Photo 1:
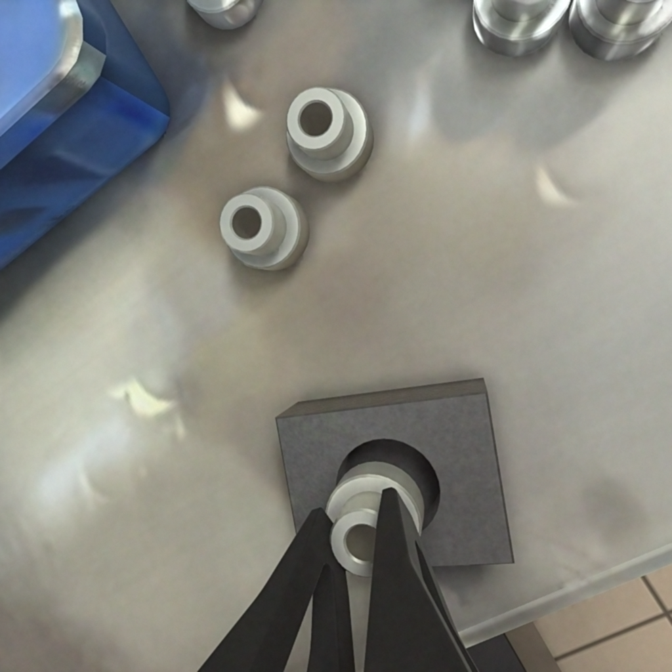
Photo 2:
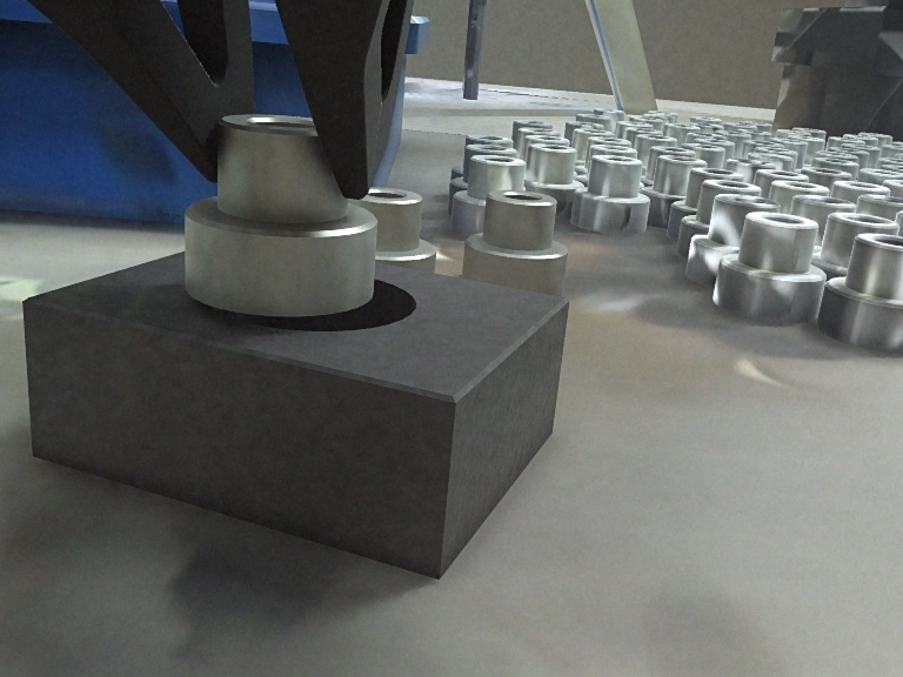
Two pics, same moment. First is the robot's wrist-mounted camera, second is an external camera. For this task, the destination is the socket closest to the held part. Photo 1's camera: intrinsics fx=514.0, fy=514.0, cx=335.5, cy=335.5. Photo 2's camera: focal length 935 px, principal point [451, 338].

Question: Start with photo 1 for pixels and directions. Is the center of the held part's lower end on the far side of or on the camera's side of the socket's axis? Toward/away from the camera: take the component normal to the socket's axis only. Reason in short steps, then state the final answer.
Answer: Photo 1: leading end at [378, 505], socket at [386, 490]
Photo 2: leading end at [281, 288], socket at [312, 297]
Let g be the gap along the axis, d the offset away from photo 1's camera, and s the offset to the right in photo 1
s ≈ -0.8 mm
In photo 1 it looks 5.7 mm out along the axis: 0.39 g + 0.92 d + 0.01 s = 5.7
In photo 2 it looks 1.3 mm out along the axis: 0.96 g - 0.15 d - 0.25 s = 1.3
Solving: g = 2.0 mm, d = 5.4 mm
=> Far side
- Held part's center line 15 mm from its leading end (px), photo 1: [370, 526]
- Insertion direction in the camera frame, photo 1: [0.23, -0.08, 0.97]
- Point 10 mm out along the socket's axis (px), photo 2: [314, 237]
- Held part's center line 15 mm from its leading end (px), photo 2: [283, 194]
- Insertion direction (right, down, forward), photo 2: [-0.08, 0.94, 0.32]
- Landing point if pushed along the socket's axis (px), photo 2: [280, 299]
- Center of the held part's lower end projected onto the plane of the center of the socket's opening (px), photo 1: [379, 503]
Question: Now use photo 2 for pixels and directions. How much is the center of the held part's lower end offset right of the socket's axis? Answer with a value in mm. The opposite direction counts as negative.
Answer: -5.0
